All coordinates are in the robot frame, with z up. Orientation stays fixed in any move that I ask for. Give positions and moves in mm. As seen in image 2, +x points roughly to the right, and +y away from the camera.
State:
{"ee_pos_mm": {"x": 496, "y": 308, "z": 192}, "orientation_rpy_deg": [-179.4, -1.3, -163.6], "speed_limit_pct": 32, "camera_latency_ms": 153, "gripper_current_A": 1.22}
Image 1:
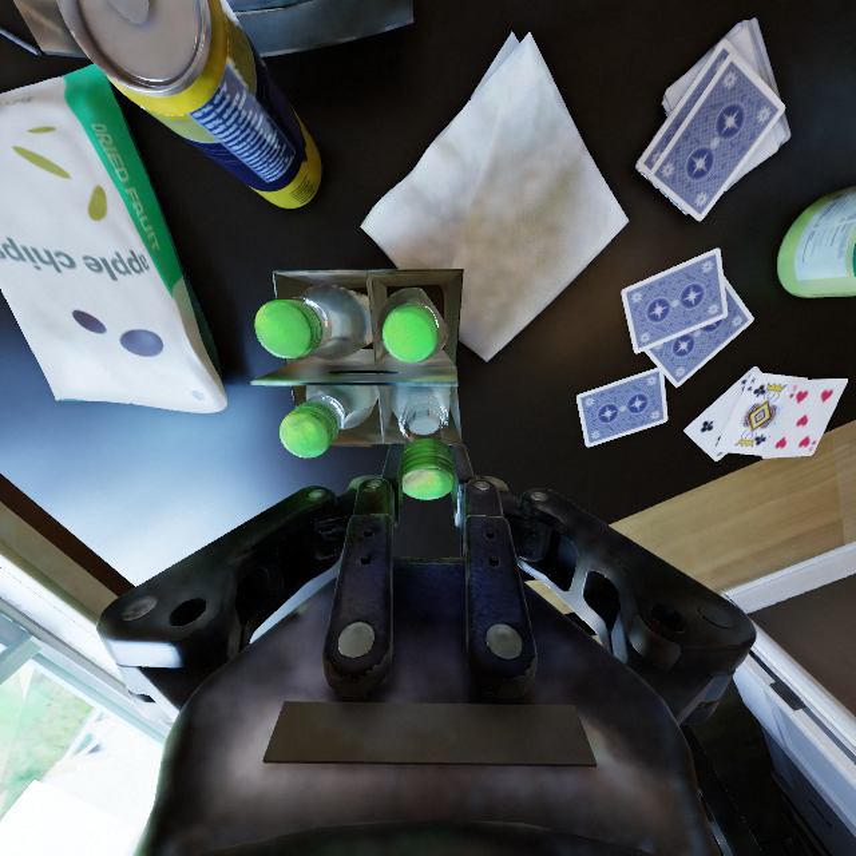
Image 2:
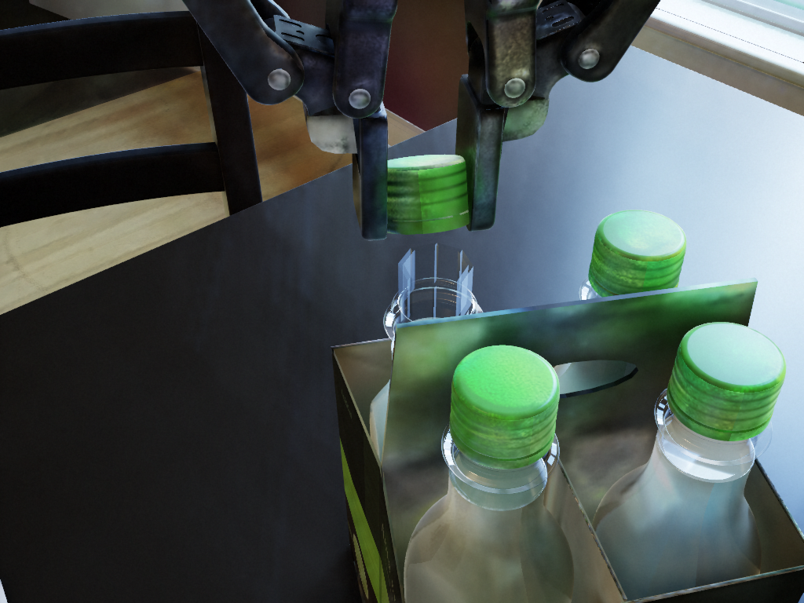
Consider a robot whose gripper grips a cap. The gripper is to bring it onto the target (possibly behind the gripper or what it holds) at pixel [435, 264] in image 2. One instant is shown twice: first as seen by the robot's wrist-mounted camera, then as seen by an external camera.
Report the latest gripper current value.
1.22 A
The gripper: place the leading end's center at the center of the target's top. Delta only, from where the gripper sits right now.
{"x": 4, "y": -8, "z": -8}
